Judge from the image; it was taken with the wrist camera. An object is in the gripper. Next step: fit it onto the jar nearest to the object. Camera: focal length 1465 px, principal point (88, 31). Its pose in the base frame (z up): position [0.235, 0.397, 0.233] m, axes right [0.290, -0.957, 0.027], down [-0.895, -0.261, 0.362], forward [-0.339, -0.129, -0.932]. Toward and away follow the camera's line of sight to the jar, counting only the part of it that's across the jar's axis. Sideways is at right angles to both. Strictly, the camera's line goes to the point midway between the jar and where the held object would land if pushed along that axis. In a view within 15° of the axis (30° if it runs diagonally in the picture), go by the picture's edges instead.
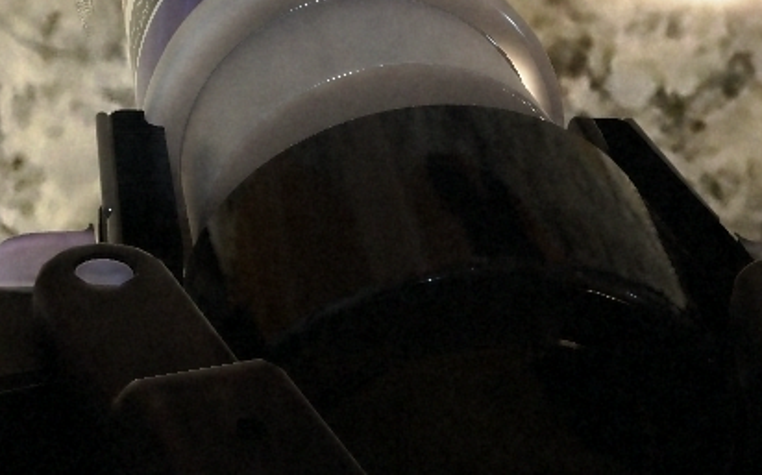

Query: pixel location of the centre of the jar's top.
(393, 244)

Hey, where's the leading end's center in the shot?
(416, 294)

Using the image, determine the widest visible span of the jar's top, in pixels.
398 px

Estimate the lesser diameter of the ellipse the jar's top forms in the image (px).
337 px

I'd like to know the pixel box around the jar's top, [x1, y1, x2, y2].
[197, 63, 590, 409]

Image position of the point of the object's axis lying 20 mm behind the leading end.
(464, 459)

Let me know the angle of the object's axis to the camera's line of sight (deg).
44.5°

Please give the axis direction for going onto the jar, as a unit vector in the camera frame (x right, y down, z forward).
[-0.03, -0.36, 0.93]

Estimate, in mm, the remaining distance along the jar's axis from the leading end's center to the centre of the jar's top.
6.2 mm

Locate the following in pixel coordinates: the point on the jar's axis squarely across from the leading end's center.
(407, 276)

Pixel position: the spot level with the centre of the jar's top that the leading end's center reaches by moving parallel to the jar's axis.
(401, 261)

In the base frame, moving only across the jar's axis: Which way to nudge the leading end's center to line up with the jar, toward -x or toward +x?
+x

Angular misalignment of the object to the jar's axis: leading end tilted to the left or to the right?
Right

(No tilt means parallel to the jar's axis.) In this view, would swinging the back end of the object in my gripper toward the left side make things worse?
Yes

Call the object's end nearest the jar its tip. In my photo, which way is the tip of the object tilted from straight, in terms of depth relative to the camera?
Toward the camera

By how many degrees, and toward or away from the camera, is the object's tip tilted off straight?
10.1 degrees, toward the camera.

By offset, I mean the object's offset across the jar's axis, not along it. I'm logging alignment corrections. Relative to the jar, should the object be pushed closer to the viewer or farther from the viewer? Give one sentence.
It should be pushed closer to the viewer.

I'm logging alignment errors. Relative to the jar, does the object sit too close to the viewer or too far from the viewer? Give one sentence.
It sits too far from the viewer.

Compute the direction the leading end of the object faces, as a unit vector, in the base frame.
[0.19, 0.05, -0.98]

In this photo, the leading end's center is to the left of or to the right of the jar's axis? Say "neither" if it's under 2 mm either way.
neither

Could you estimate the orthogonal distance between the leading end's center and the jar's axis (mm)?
2.2 mm
